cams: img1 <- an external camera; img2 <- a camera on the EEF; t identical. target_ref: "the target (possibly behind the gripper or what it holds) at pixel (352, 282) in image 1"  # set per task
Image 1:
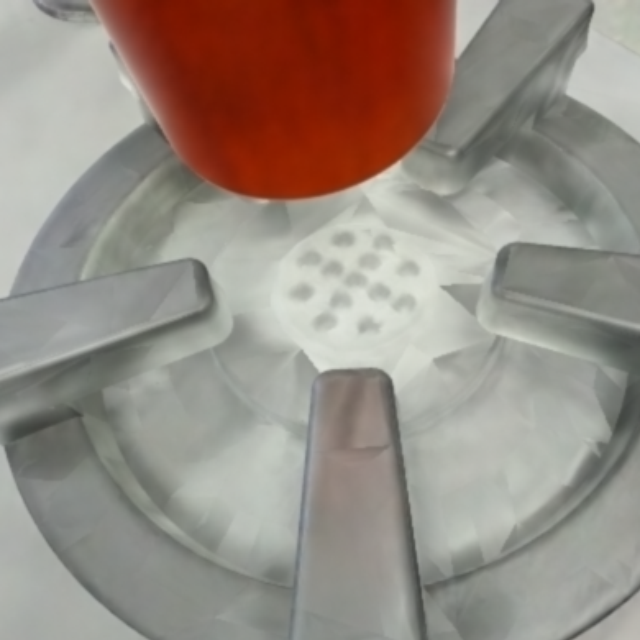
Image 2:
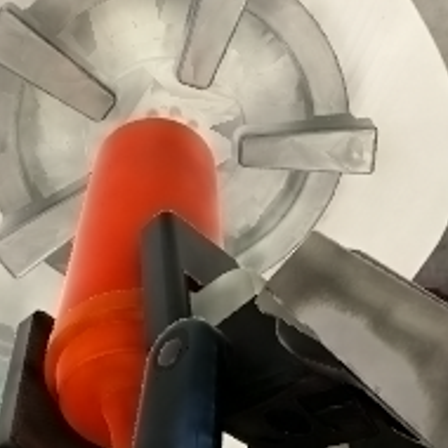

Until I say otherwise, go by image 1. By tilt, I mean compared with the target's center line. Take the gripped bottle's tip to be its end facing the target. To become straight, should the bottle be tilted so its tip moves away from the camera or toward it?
It should be tilted so its tip moves toward the camera.
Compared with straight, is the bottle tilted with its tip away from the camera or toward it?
It's tilted with its tip away from the camera.
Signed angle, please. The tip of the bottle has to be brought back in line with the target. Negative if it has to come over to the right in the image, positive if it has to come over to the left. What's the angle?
4.4°
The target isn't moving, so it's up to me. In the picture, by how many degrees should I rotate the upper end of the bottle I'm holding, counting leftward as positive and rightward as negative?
-4.4°
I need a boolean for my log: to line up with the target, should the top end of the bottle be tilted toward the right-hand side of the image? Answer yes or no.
yes
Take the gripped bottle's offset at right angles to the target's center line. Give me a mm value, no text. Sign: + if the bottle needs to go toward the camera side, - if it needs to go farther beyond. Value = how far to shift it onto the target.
4
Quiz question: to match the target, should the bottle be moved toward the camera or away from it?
Toward it
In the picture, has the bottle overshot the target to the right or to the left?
It has overshot to the left.
